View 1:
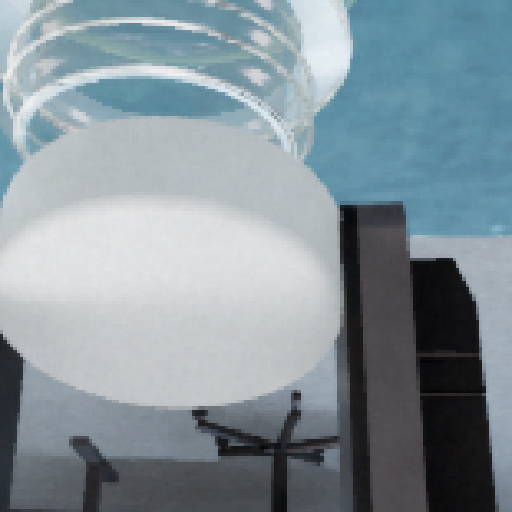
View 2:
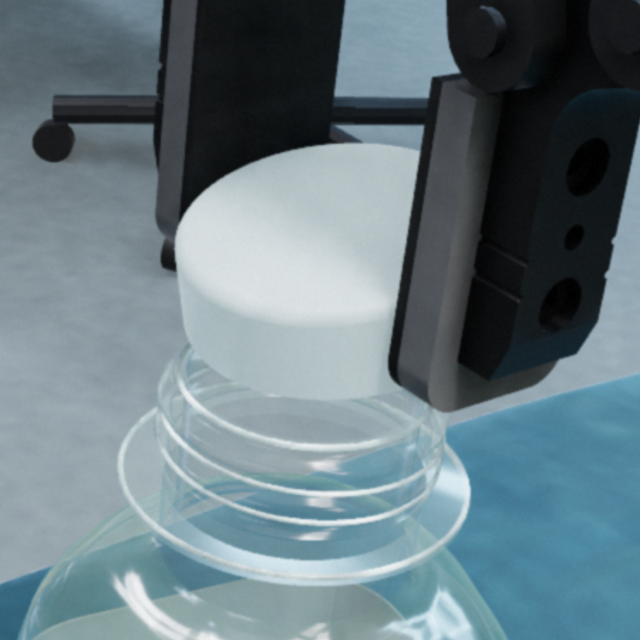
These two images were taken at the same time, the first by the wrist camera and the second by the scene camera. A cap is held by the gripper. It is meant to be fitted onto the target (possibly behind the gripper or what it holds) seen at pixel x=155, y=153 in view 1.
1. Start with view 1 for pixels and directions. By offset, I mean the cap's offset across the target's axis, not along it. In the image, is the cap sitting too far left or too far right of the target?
Right
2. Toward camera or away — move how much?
5.8 mm toward the camera.
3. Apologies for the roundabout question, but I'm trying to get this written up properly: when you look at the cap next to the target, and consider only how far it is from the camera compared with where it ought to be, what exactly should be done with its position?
Move it closer to the camera
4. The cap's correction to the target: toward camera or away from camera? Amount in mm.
Toward camera, 5.8 mm.
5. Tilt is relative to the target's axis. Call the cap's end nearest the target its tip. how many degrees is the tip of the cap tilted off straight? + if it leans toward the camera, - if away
-13°
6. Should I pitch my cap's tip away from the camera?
No.
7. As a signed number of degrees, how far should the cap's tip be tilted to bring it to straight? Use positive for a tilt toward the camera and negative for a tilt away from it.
+13°
